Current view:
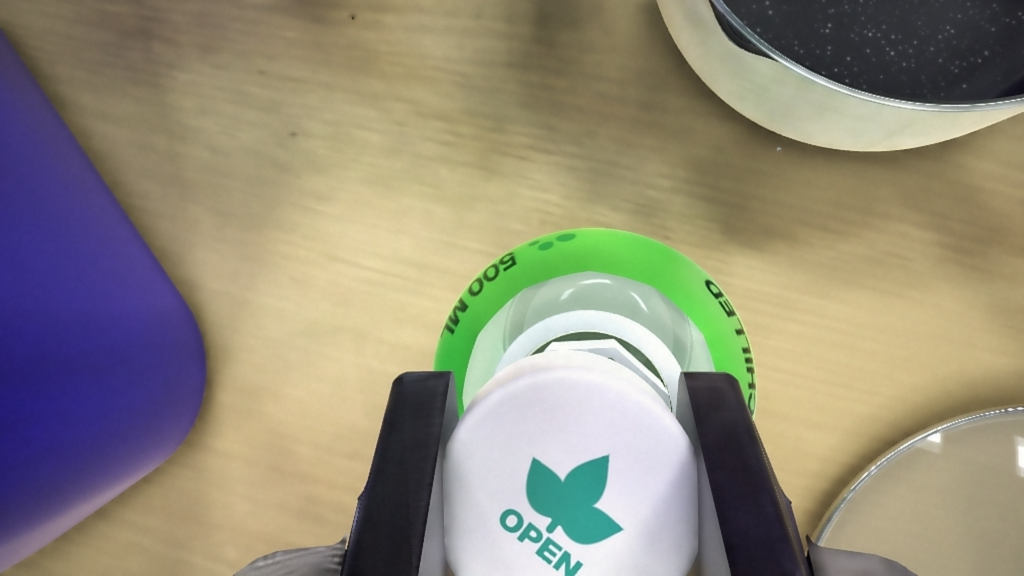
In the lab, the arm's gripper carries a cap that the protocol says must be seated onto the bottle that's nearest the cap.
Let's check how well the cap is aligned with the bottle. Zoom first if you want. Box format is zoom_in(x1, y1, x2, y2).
zoom_in(410, 246, 740, 576)
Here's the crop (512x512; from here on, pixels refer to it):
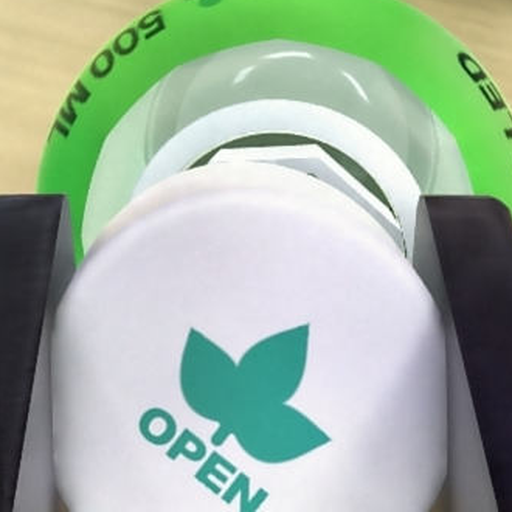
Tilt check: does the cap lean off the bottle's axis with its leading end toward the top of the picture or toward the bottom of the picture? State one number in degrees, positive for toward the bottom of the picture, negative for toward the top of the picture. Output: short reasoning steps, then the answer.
Leading end at [242, 337]
20 mm back along its center line: [245, 397]
If it were straight, that would be at [228, 398]
The difference has a component of 1.3 px toward the top of the picture
At about 14.38 px/mm, that's 1.3 / 14.38 = 0.1 mm
Its rear end leans asin(0.1 / 20) = 0° that way
Final answer: 0
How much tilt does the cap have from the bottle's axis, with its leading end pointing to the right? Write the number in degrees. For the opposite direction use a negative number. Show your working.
Leading end at [242, 337]
20 mm back along its center line: [245, 397]
If it were straight, that would be at [228, 398]
The difference has a component of 17.0 px to the right
At about 14.4 px/mm, that's 17.0 / 14.4 = 1.2 mm
Its rear end leans asin(1.2 / 20) = 3° that way, so its leading end points to the left
Final answer: -3
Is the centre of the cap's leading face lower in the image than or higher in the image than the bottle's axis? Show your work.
Leading end at [242, 337], bottle at [271, 291]
Gap along the axis ≈ 3.4 mm
Pushed straight on, it lands at [244, 329]
Its miss has a component of 38.0 px toward the bottom of the picture
Scale that way ≈ 11.44 px/mm
Offset = 38.0 / 11.44 = 3.3 mm
Final answer: lower
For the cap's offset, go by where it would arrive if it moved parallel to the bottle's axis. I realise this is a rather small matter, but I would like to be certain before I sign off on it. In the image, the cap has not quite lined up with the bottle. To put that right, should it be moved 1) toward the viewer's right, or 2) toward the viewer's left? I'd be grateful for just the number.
1
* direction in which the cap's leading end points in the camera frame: [0.05, 0.00, 1.00]
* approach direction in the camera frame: [0.11, 0.00, 0.99]
